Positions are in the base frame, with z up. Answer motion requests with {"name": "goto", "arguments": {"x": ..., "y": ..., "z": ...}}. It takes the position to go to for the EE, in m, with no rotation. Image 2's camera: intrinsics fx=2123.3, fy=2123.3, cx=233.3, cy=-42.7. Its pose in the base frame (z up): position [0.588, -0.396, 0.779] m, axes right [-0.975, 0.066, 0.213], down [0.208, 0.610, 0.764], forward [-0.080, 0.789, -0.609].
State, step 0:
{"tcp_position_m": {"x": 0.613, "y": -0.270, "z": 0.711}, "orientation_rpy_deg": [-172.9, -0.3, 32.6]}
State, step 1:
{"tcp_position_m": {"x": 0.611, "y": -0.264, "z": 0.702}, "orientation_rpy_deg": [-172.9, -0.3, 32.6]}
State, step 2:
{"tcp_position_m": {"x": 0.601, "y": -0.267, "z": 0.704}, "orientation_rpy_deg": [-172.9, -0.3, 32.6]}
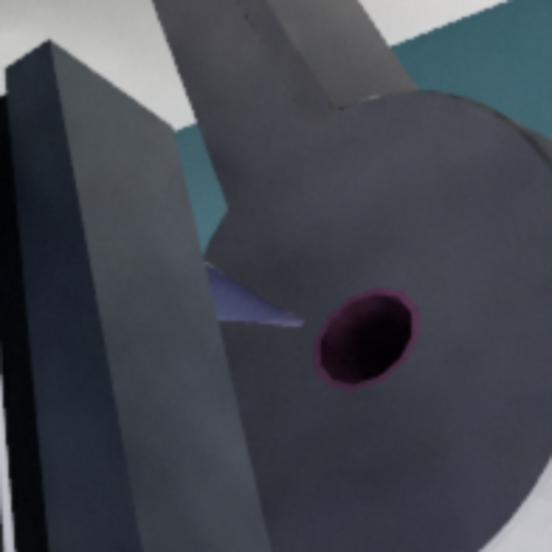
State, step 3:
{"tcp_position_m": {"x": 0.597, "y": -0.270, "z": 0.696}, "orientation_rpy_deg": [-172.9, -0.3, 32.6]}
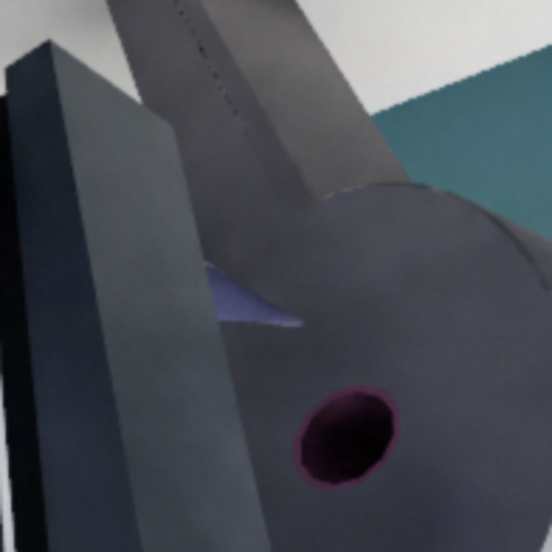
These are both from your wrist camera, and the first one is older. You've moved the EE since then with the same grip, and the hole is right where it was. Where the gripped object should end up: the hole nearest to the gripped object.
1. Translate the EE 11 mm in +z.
{"name": "goto", "arguments": {"x": 0.597, "y": -0.270, "z": 0.707}}
